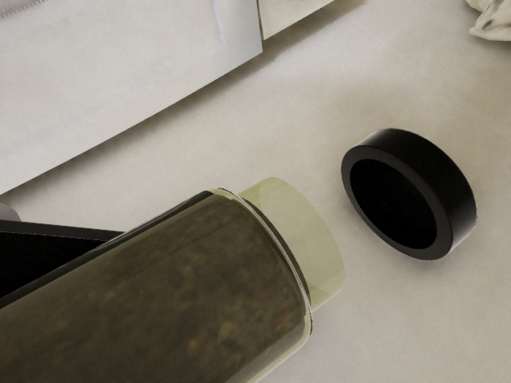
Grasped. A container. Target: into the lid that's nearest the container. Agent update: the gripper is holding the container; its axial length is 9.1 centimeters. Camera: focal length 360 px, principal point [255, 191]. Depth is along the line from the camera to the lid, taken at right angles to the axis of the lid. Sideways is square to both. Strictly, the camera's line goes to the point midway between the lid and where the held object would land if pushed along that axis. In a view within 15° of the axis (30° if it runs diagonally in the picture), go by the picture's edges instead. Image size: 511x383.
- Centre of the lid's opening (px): [388, 204]
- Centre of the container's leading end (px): [297, 235]
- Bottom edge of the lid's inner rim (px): [426, 248]
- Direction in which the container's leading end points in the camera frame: [0.82, -0.46, 0.35]
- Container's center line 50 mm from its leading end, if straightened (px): [126, 362]
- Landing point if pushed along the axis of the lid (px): [393, 164]
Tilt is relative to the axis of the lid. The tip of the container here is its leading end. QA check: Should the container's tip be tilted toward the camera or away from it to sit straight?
The tip should be tilted 6° toward the camera.
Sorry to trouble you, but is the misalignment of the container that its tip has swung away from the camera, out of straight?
Yes
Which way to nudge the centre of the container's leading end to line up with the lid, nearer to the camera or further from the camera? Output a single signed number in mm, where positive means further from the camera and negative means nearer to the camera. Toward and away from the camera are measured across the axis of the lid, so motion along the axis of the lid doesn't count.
16.8
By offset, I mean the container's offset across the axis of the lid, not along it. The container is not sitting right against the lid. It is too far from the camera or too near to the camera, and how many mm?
Too near to the camera, by 16.8 mm.
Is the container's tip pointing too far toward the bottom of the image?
Yes
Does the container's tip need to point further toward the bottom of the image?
No
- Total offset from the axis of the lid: 18.9 mm
